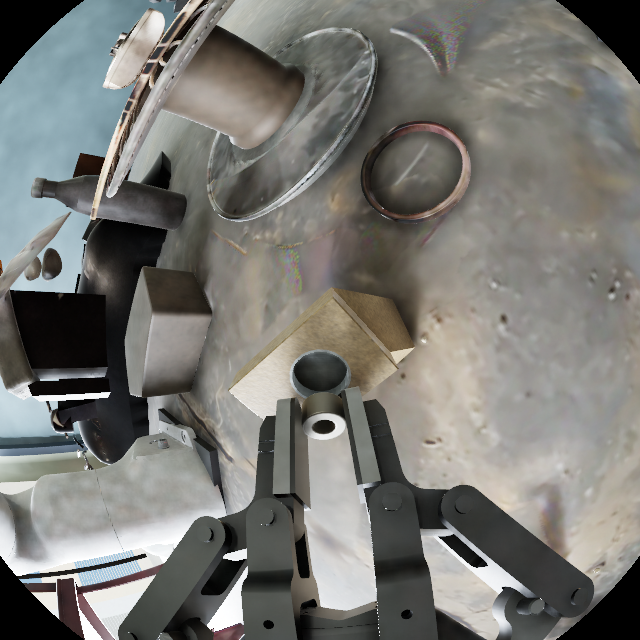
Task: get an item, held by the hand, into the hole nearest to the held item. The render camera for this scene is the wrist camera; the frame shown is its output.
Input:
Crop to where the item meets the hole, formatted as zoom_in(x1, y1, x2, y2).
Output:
zoom_in(230, 300, 390, 460)
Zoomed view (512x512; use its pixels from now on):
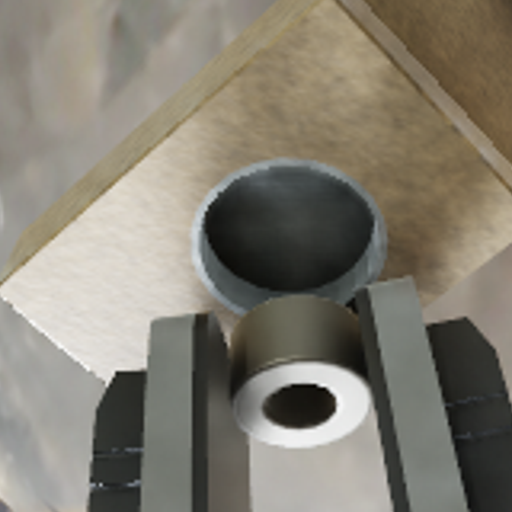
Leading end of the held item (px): (297, 340)
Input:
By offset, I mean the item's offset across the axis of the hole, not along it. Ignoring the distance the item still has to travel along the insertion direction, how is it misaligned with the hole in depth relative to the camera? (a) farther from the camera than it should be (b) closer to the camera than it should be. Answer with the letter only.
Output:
a
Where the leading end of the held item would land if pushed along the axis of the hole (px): (297, 327)
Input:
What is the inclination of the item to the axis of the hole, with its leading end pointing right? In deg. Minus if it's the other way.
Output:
-3
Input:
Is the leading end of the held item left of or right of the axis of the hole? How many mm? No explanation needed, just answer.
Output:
Right, 1 mm
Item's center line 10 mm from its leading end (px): (302, 402)
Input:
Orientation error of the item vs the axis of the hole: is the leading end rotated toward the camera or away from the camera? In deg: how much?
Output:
Toward, 10°
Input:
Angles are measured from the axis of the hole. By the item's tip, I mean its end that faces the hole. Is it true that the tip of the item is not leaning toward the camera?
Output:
No
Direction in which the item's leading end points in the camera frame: [-0.05, -0.49, 0.87]
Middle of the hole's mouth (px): (289, 247)
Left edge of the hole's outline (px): (198, 246)
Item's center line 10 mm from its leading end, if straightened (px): (297, 392)
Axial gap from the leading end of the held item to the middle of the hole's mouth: 3 mm
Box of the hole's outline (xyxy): [198, 165, 379, 320]
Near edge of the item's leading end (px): (298, 292)
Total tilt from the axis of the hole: 10°
